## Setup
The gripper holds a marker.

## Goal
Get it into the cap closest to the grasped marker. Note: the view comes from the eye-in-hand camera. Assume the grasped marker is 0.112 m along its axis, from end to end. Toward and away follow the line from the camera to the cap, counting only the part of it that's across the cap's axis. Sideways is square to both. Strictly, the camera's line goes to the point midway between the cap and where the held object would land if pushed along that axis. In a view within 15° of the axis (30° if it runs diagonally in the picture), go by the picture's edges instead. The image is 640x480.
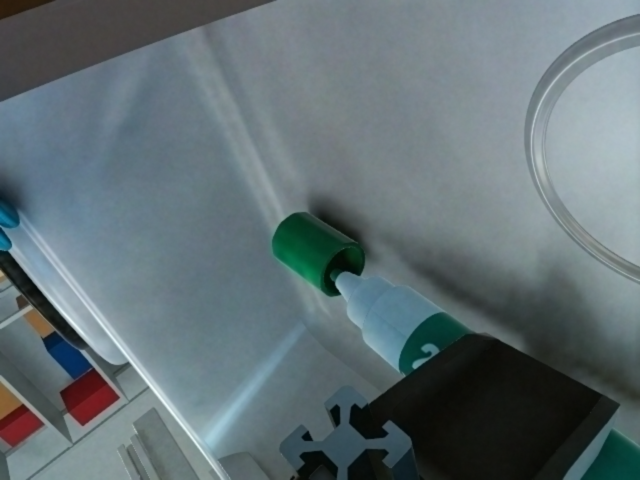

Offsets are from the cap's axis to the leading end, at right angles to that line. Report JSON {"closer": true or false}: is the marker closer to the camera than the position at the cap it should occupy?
{"closer": true}
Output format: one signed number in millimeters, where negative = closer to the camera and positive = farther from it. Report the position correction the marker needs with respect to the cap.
3.8
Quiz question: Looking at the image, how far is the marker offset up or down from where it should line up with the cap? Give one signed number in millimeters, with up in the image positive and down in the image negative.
-2.1 mm
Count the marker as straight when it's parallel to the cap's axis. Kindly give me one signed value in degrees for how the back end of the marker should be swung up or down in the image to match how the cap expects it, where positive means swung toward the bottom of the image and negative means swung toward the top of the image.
-3°
